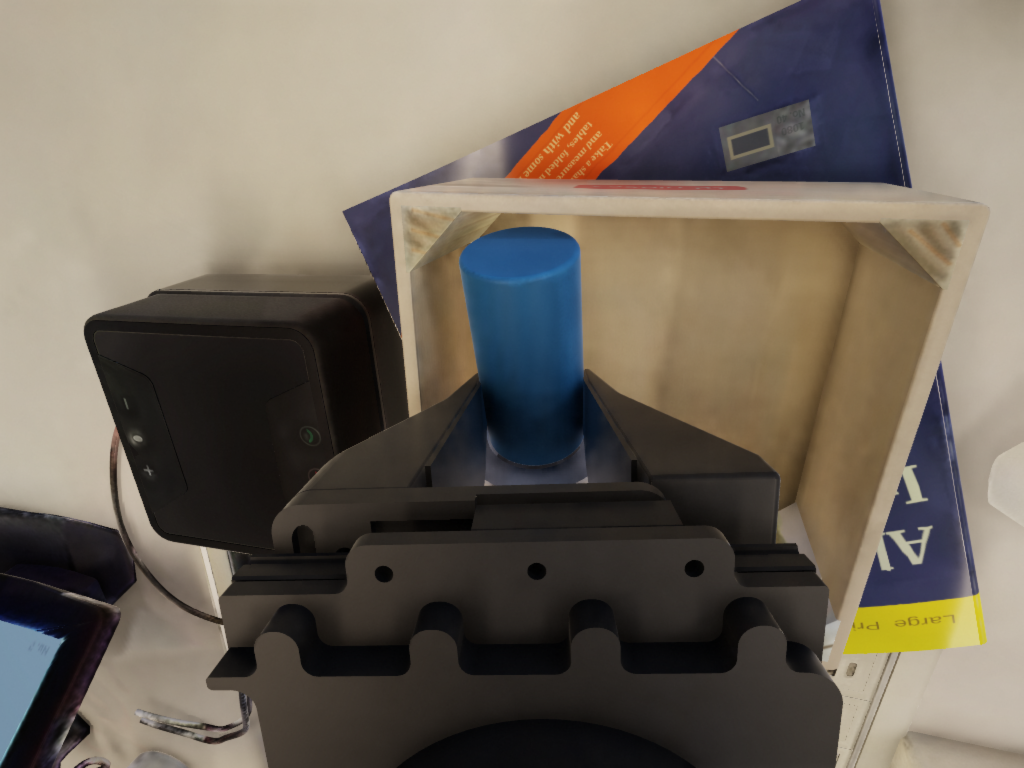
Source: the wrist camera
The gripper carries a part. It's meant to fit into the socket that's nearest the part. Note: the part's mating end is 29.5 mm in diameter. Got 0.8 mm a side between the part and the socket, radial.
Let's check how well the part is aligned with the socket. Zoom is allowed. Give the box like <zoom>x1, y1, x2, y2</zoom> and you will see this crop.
<zoom>360, 180, 790, 610</zoom>
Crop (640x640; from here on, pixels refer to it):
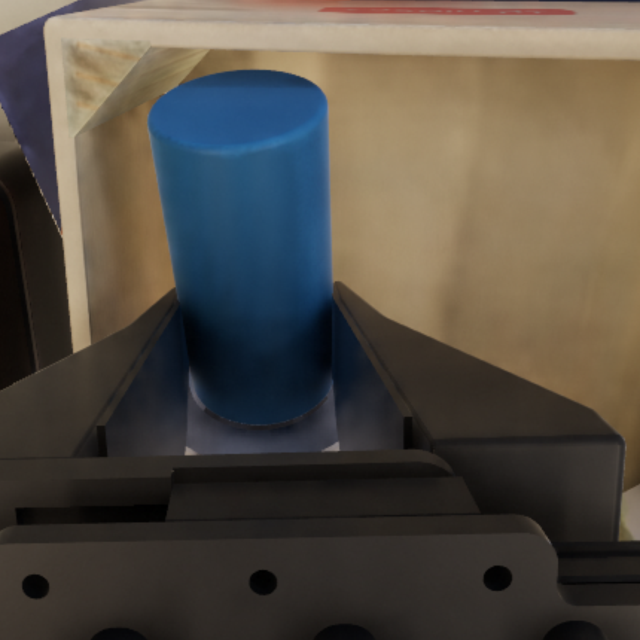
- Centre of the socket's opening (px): (262, 372)
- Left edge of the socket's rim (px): (189, 379)
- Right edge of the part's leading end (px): (334, 367)
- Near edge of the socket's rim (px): (268, 429)
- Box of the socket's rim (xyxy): [189, 321, 336, 429]
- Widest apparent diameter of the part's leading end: 143 px
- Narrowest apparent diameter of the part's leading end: 98 px
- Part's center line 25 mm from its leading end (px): (253, 278)
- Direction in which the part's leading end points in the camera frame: [0.10, 0.78, 0.62]
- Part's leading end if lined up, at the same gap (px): (261, 364)
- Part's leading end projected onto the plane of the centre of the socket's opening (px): (264, 382)
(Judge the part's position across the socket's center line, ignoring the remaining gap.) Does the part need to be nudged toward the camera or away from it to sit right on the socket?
Away from it
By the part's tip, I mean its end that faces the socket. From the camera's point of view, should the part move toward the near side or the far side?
Toward the far side.
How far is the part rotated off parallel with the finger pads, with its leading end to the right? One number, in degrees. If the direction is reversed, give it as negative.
2
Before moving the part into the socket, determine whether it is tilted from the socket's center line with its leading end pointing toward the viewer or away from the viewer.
Toward
